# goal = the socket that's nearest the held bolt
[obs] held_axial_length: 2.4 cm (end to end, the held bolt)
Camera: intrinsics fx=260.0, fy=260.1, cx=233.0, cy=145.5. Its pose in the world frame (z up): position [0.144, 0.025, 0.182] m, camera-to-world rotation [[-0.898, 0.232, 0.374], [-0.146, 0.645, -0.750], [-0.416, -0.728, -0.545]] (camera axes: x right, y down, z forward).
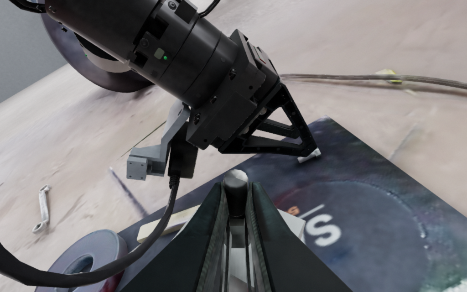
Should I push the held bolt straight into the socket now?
Yes. It's lined up and straight, so push it straight in.

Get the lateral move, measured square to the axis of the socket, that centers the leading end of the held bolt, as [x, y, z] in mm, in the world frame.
[0.1, -1.5, 0.1]

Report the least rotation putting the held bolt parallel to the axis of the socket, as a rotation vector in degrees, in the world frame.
[0, 1, 0]

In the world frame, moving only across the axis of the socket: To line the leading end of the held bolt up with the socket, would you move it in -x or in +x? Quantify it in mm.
0 mm

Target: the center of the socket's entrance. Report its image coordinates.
[236, 232]

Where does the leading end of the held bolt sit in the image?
[236, 216]

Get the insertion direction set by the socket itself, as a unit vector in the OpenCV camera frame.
[0.02, 0.76, 0.65]

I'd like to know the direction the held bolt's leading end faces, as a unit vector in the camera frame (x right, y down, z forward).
[0.00, 0.75, 0.66]

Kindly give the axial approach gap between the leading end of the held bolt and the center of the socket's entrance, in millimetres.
15

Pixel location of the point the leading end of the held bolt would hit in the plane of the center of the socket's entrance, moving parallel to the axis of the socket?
[236, 235]

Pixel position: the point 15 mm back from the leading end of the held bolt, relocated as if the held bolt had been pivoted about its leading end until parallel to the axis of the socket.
[235, 193]
